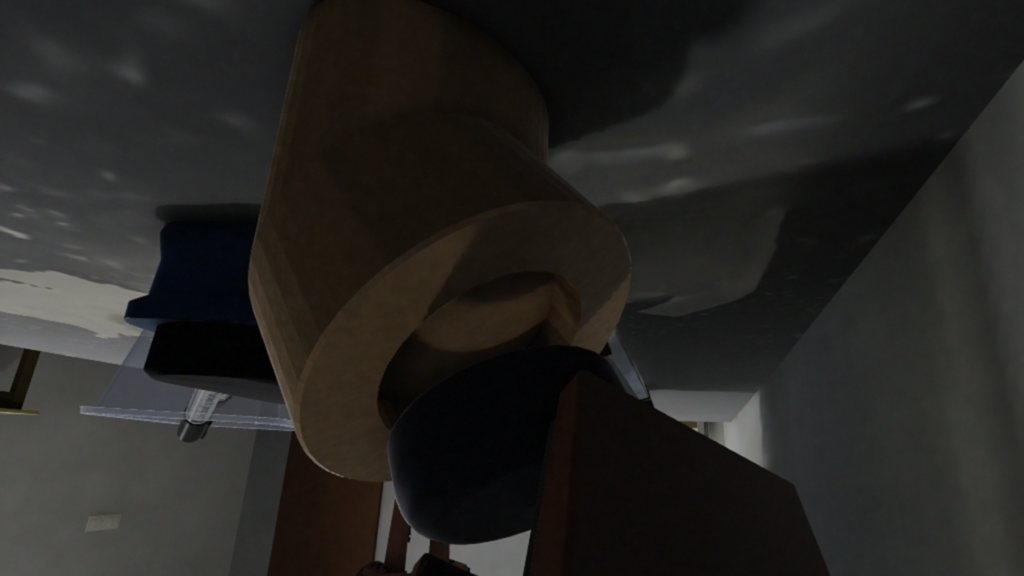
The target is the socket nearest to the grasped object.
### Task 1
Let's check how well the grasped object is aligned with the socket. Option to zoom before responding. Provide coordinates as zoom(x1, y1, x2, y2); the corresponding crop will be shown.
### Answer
zoom(170, 76, 670, 576)
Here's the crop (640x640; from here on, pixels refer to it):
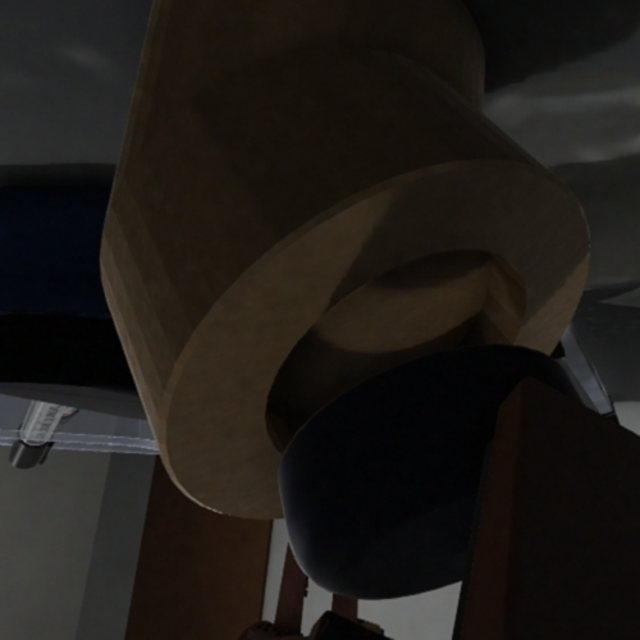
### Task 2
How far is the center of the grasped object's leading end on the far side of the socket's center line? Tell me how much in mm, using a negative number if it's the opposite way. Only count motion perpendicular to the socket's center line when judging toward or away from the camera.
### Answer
0.4
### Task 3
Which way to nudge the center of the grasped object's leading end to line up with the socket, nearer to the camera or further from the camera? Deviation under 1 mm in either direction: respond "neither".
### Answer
neither
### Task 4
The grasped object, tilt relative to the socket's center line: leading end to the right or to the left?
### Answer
Right
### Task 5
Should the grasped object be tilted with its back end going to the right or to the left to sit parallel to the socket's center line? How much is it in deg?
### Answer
12° right
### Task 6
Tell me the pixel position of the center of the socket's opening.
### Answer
(407, 367)
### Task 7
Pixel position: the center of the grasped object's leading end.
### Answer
(429, 436)
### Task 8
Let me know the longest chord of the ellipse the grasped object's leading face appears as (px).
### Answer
306
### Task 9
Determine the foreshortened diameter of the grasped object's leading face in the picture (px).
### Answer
141
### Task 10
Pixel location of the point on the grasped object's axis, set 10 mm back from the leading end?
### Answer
(459, 520)
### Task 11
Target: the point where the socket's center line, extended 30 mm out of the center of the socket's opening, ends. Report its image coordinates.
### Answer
(563, 591)
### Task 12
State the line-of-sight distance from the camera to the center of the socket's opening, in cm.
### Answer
8.1 cm
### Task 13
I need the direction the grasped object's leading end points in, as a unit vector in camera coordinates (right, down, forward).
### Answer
[-0.33, -0.71, 0.63]
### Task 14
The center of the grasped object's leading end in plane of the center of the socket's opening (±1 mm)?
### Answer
No
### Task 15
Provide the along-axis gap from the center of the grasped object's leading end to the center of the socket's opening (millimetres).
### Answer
8.9
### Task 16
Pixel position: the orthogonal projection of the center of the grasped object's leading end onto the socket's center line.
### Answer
(446, 422)
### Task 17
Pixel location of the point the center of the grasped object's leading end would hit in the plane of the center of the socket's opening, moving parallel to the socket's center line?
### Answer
(391, 380)
